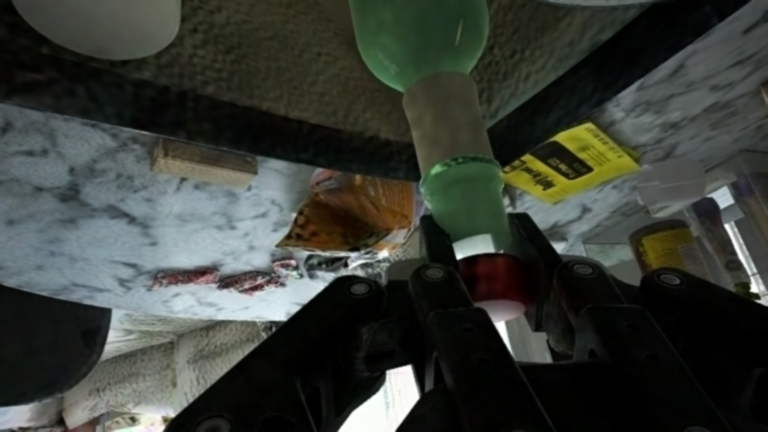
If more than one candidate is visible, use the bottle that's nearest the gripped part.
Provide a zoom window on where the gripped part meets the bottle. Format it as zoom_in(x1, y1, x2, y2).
zoom_in(410, 210, 570, 370)
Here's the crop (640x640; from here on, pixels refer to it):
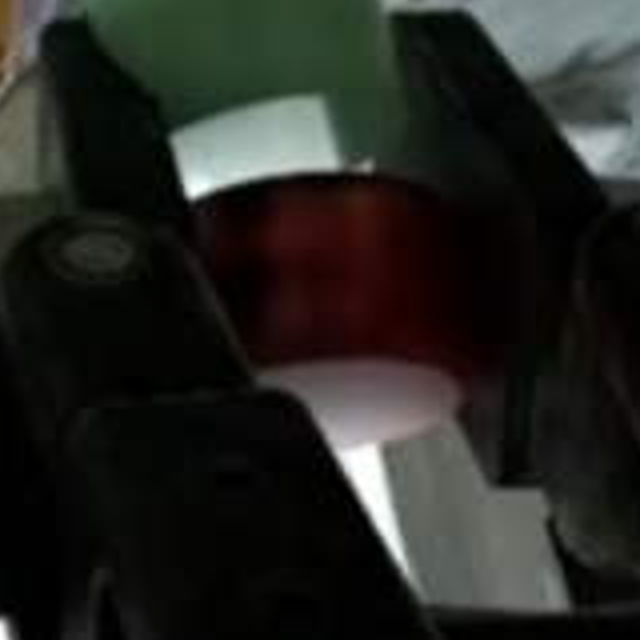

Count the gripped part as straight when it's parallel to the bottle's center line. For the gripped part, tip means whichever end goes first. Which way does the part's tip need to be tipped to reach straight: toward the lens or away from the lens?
Toward the lens, by 6°.

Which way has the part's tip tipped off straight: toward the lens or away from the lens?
Away from the lens, by 6°.

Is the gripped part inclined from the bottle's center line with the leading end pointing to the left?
No
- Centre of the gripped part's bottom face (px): (287, 238)
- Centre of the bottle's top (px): (268, 151)
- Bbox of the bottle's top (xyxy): [127, 92, 411, 203]
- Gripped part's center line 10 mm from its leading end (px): (307, 366)
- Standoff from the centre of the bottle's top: 6.8 mm
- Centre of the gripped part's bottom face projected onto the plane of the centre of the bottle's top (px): (267, 153)
